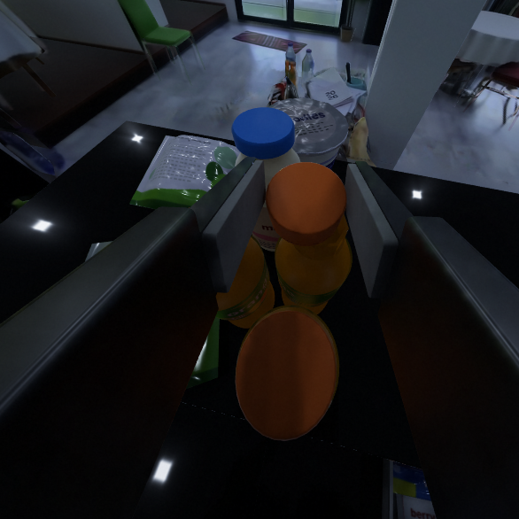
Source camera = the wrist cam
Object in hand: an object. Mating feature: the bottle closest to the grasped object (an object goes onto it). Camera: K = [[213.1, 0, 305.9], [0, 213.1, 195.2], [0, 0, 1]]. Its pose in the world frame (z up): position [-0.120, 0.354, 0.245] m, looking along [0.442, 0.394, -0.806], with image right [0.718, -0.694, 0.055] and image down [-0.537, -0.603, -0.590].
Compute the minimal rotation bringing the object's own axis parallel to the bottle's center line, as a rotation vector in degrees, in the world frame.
[-6, 8, 0]
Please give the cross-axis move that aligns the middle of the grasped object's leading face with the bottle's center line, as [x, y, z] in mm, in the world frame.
[3.6, -7.1, 0.0]
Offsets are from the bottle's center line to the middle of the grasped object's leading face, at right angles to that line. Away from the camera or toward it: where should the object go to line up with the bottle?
Toward it
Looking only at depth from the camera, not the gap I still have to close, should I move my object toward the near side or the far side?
Toward the near side.
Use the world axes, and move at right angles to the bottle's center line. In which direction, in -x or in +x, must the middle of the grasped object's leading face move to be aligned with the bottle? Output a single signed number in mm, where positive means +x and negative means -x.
3.6
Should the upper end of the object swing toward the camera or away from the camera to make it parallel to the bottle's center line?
Away
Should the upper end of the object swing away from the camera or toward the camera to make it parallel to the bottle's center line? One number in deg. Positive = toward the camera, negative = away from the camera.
-10
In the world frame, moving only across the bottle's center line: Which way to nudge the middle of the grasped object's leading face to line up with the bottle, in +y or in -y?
-y
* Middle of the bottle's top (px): (320,222)
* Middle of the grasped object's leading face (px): (305,211)
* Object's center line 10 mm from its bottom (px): (305,202)
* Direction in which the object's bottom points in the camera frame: [-0.03, 0.44, 0.90]
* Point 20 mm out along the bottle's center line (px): (325,197)
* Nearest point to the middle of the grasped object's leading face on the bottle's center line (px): (321,216)
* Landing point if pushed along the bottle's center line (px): (304,217)
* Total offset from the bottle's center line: 7.9 mm
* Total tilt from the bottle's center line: 10 degrees
